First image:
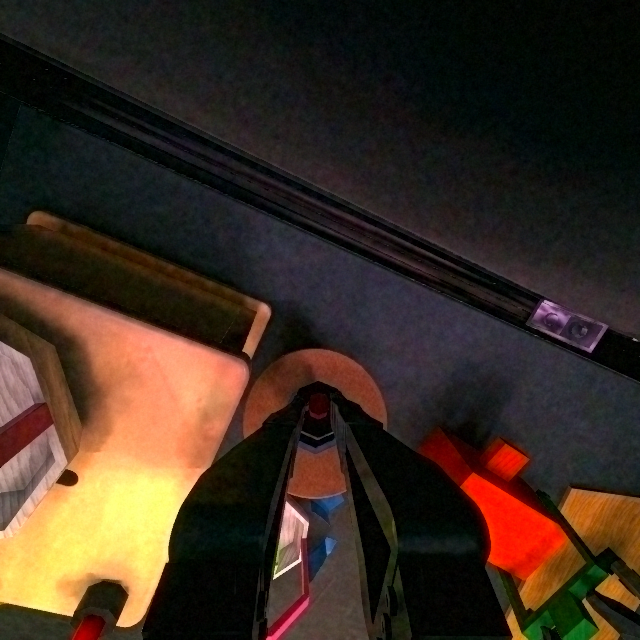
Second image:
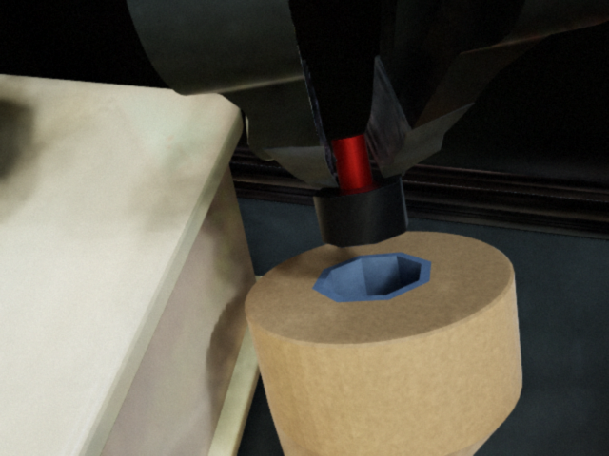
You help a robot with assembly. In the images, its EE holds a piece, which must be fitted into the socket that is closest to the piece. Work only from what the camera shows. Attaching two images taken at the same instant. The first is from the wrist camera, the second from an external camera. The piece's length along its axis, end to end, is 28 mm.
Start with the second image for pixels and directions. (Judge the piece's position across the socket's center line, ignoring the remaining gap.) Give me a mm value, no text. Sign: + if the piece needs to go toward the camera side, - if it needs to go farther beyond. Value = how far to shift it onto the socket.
1.6
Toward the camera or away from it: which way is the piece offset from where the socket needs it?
Away
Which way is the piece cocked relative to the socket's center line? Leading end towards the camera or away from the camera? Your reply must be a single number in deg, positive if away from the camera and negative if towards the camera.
-2
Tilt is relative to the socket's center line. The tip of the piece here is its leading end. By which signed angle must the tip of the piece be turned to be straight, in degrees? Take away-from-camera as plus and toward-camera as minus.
+2°
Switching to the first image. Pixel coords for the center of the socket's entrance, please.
[315, 417]
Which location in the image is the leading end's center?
[317, 412]
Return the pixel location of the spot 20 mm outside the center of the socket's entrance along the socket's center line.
[317, 414]
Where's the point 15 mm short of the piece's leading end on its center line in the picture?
[318, 408]
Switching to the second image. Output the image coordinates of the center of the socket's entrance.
[372, 274]
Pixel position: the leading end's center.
[365, 233]
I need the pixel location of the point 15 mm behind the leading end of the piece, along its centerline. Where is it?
[356, 183]
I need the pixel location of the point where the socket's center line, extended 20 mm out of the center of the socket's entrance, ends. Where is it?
[361, 210]
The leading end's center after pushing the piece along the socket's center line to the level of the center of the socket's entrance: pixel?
[372, 272]
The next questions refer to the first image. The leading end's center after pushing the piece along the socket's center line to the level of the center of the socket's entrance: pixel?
[316, 414]
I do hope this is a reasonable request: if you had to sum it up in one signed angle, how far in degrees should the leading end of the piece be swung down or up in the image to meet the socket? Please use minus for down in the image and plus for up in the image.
+3°
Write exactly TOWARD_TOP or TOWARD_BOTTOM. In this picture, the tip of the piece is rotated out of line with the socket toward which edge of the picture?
TOWARD_BOTTOM
